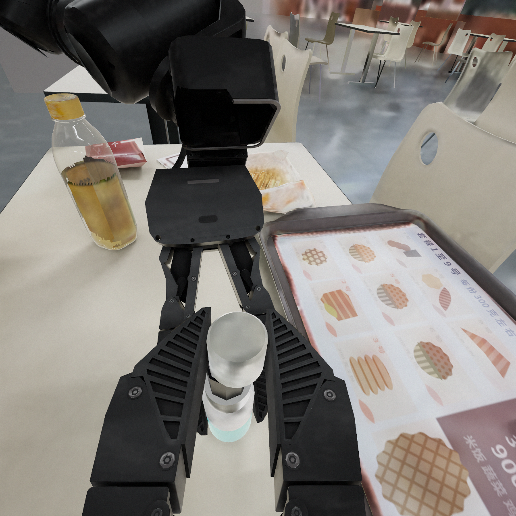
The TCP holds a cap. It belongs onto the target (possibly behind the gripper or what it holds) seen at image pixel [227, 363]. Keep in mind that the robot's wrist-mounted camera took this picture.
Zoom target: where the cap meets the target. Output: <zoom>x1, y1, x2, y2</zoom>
<zoom>190, 310, 290, 410</zoom>
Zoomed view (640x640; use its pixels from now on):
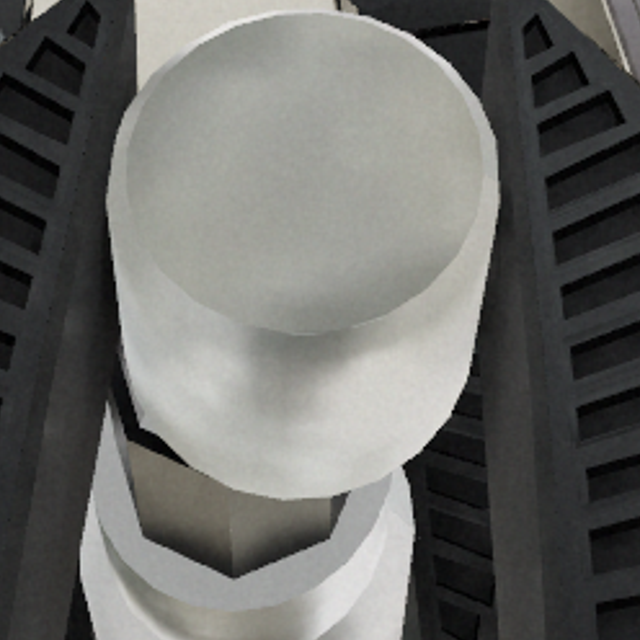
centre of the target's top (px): (237,340)
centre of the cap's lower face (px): (301,318)
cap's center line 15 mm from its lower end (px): (303,231)
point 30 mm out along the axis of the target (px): (228,170)
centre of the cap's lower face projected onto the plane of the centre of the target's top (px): (300,358)
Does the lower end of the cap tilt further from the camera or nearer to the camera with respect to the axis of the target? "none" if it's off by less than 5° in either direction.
none
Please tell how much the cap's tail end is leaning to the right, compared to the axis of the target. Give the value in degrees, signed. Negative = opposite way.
+1
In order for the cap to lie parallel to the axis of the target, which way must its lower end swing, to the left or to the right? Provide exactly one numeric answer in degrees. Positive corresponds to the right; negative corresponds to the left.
+1
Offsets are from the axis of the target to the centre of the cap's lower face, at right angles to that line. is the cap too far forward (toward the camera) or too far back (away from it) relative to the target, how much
too far forward, 2.0 mm
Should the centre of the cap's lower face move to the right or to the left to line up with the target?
left
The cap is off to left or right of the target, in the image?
Right
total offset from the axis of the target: 6.0 mm
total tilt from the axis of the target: 1°
